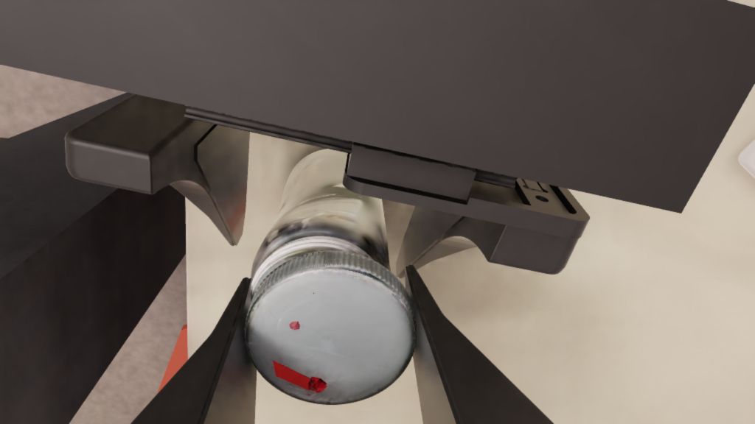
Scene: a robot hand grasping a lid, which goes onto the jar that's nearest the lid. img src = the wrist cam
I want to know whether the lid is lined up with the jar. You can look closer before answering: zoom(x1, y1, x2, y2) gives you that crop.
zoom(210, 104, 530, 424)
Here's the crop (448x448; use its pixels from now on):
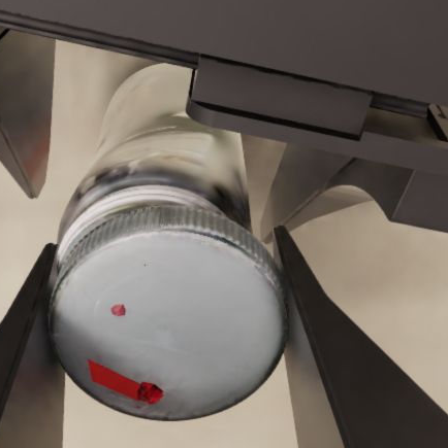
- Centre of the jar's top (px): (151, 289)
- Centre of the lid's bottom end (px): (171, 304)
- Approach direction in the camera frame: [-0.04, -0.38, 0.92]
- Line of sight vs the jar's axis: 33.7°
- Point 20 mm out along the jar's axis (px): (144, 343)
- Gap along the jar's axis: 3.8 mm
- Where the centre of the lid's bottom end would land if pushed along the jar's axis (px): (172, 294)
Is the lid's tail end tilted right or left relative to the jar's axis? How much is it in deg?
0.1° left
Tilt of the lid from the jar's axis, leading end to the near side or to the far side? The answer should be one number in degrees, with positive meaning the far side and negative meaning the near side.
-1.9
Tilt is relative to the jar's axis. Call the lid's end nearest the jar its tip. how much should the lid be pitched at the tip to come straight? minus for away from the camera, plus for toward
-1.9°
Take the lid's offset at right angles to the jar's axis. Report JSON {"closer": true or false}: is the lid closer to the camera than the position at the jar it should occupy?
{"closer": false}
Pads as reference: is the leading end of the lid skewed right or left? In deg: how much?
2.8° right
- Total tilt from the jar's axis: 1.9°
